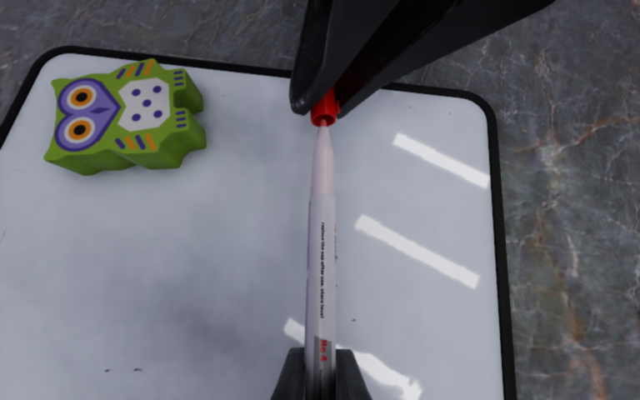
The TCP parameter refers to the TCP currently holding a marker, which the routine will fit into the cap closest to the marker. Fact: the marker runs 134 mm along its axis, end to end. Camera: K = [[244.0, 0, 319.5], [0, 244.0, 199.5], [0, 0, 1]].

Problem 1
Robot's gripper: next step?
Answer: Swing the marker's tail end 5 degrees to the right, pivoting on its leading end. Move the marker 2.2 mm further from the camera. Then push it straight in.
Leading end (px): (323, 119)
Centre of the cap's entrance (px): (323, 120)
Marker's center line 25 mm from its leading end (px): (322, 178)
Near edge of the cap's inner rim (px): (323, 114)
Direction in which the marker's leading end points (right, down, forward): [0.02, -0.97, 0.25]
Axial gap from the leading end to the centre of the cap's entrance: 0.9 mm
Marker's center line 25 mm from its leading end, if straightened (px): (328, 178)
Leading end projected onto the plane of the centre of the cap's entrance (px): (323, 117)
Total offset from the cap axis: 2.2 mm
